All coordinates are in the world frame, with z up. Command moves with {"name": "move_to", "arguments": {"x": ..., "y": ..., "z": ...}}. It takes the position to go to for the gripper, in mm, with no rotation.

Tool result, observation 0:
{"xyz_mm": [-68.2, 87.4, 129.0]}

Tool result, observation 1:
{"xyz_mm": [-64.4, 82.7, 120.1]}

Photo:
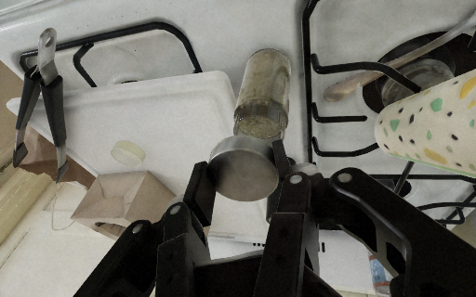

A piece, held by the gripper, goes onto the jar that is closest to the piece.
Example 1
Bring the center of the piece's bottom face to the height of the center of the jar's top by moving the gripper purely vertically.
{"name": "move_to", "arguments": {"x": -64.4, "y": 82.7, "z": 89.9}}
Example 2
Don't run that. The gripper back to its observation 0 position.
{"name": "move_to", "arguments": {"x": -68.2, "y": 87.4, "z": 129.0}}
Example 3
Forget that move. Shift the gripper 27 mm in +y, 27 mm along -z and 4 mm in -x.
{"name": "move_to", "arguments": {"x": -68.4, "y": 109.7, "z": 93.1}}
